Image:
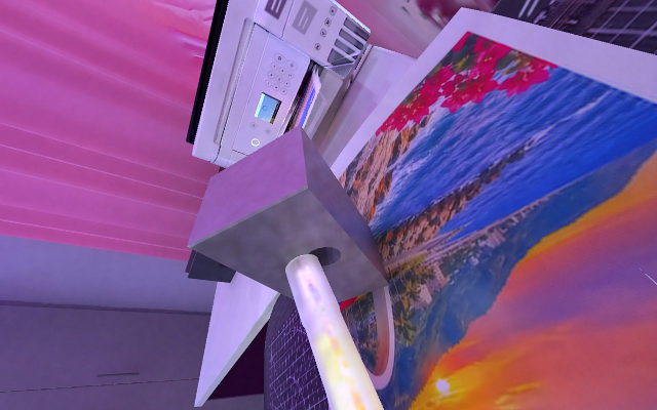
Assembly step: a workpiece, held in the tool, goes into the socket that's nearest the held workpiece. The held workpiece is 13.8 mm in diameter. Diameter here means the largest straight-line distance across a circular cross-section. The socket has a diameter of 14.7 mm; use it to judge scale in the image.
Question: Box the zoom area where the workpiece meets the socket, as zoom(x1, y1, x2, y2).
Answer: zoom(170, 190, 350, 370)
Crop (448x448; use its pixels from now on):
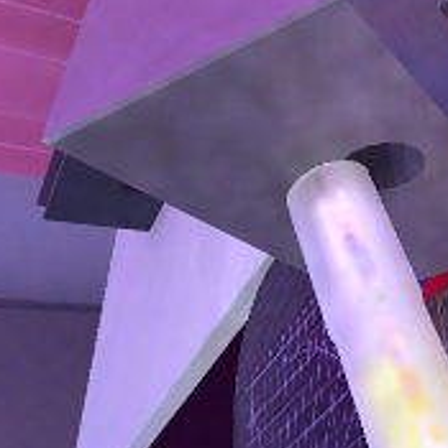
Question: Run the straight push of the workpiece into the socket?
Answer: No. Swing the workpiece's rear end 15° left and 2° away from the camera, pivoting on its leading end. Move the workpiece 9.5 mm right and 1.1 mm away from the camera. Then guide it straight in.
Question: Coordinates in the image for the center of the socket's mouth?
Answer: (382, 167)
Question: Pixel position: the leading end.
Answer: (326, 182)
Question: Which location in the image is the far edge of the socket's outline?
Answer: (383, 189)
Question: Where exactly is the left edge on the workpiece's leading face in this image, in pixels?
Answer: (284, 197)
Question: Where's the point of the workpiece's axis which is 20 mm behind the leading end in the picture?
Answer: (369, 297)
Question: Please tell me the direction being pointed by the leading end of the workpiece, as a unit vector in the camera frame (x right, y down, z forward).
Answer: [-0.39, -0.64, 0.67]
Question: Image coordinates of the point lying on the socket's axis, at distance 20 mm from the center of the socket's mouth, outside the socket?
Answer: (399, 287)
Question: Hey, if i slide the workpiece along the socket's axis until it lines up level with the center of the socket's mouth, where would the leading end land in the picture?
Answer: (325, 171)
